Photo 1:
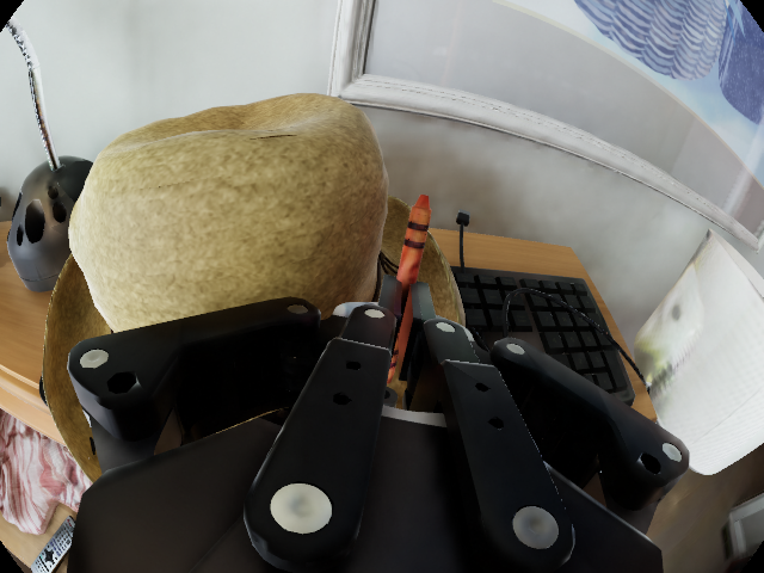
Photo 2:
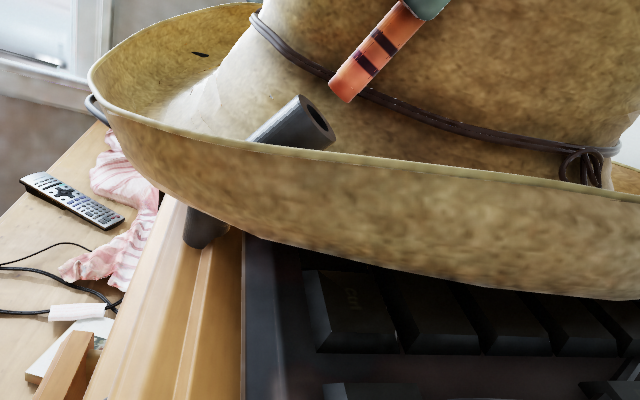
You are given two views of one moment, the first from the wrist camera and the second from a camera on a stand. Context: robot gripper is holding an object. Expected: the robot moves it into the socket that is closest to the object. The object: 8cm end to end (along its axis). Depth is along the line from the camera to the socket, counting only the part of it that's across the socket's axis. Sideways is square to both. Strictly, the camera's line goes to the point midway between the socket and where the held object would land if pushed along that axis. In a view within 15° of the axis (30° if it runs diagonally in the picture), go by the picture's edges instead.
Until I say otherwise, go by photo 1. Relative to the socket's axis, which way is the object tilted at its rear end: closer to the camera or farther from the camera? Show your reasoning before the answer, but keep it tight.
If it were straight, the object would be seen about 62° from end-on
It's seen about 54° from end-on
Its rear end leans 62 - 54 = 8° closer to the camera, so its leading end points farther from the camera
So: Closer
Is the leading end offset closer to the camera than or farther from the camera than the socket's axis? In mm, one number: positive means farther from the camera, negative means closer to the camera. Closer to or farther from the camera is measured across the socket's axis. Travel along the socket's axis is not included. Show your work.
Photo 1: leading end at (383, 379), socket at (380, 393)
Photo 2: leading end at (337, 93), socket at (317, 117)
Let g be the gap along the axis, d the offset away from photo 1's camera, and s the offset to the right in photo 1
s ≈ -0.1 mm
In photo 1 it looks 6.3 mm out along the axis: 0.86 g + 0.51 d = 6.3
In photo 2 it looks -1.6 mm across the axis (down is positive): 0.99 d + 0.15 s = -1.6
Solving: g = 8.3 mm, d = -1.6 mm
So: -1.6
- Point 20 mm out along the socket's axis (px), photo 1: (389, 354)
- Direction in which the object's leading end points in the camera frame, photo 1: [-0.18, 0.92, 0.34]
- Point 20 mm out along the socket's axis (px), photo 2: (377, 69)
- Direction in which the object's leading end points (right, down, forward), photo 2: [-0.66, 0.65, 0.38]
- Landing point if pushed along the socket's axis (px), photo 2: (314, 113)
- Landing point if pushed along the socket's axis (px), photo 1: (380, 395)
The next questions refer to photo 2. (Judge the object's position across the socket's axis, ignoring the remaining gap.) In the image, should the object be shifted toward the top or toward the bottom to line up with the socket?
Toward the bottom
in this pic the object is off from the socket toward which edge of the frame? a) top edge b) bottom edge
a
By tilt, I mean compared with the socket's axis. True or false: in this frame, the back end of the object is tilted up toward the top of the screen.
True
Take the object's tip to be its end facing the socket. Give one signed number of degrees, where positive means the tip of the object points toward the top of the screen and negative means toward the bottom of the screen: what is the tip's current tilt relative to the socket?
-8
